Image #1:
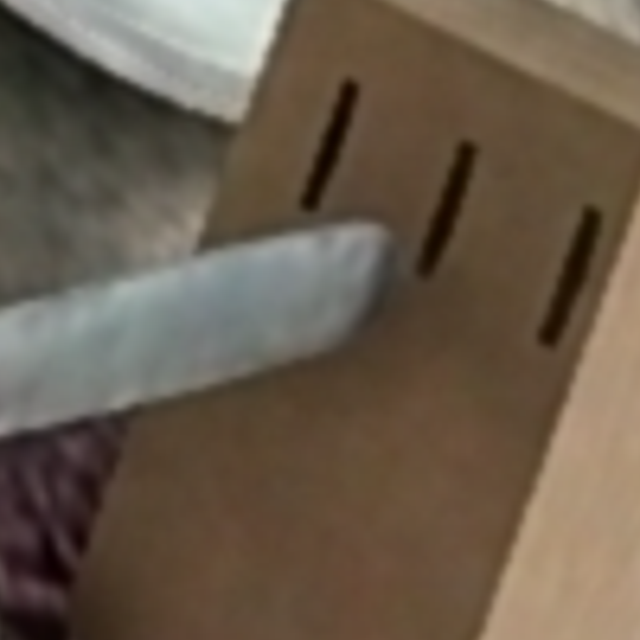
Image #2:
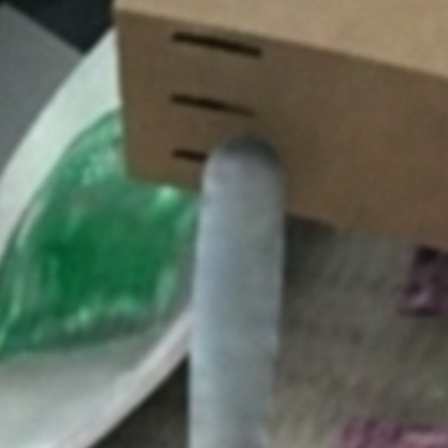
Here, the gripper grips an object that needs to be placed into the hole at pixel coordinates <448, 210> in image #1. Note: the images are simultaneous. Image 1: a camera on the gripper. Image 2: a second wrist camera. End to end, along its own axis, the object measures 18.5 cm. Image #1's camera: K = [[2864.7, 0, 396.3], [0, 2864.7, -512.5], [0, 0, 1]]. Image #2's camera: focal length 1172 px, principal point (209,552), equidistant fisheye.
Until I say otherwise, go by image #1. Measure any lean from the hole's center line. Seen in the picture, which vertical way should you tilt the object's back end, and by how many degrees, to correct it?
Up, 7°
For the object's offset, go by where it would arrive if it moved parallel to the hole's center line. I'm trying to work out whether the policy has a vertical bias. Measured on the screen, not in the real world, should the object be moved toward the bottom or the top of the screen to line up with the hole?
Top
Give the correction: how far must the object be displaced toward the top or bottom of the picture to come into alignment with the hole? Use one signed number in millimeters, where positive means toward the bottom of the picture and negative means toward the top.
-5.6 mm
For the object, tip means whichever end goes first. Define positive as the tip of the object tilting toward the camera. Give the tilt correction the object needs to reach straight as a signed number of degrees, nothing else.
-8
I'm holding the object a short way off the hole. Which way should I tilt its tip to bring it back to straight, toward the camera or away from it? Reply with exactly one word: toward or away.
away
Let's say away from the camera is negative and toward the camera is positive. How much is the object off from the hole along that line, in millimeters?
-3.3 mm
